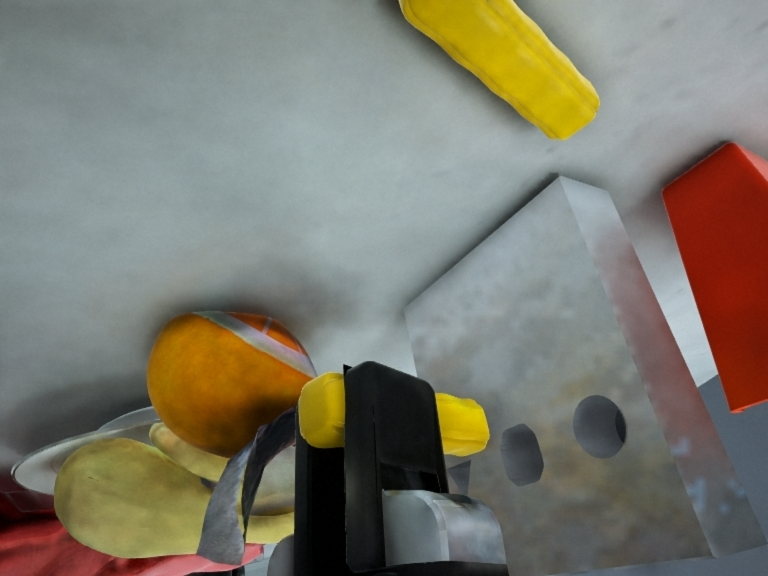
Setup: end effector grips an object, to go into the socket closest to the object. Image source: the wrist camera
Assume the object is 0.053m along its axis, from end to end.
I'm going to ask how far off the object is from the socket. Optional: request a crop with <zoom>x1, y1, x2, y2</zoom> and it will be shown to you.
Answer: <zoom>360, 280, 590, 510</zoom>
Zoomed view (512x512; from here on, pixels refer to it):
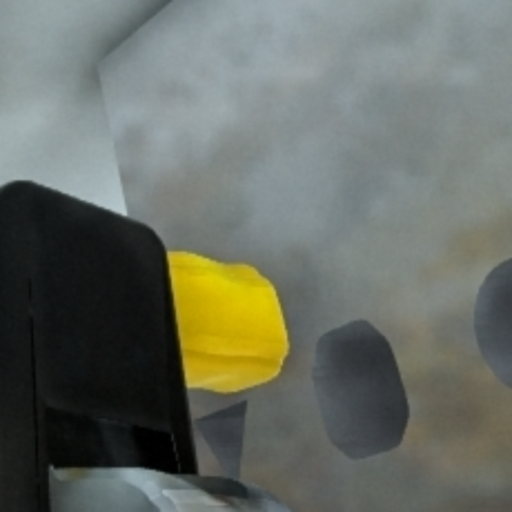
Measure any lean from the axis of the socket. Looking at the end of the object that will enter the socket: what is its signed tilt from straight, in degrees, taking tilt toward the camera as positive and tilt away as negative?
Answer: -14.7°
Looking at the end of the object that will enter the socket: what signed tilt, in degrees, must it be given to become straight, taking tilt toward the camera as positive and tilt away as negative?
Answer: 14.7°
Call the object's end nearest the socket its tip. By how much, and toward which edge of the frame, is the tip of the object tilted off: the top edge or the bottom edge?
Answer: 4.7° toward the bottom edge
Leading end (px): [247, 329]
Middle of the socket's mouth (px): [357, 389]
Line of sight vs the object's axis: 35.0 deg
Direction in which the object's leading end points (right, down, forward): [0.69, 0.26, 0.68]
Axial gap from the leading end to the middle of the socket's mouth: 17.5 mm
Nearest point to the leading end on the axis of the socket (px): [249, 396]
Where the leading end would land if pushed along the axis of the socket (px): [354, 327]
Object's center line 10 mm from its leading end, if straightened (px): [179, 331]
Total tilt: 15.4 deg
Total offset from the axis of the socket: 7.4 mm
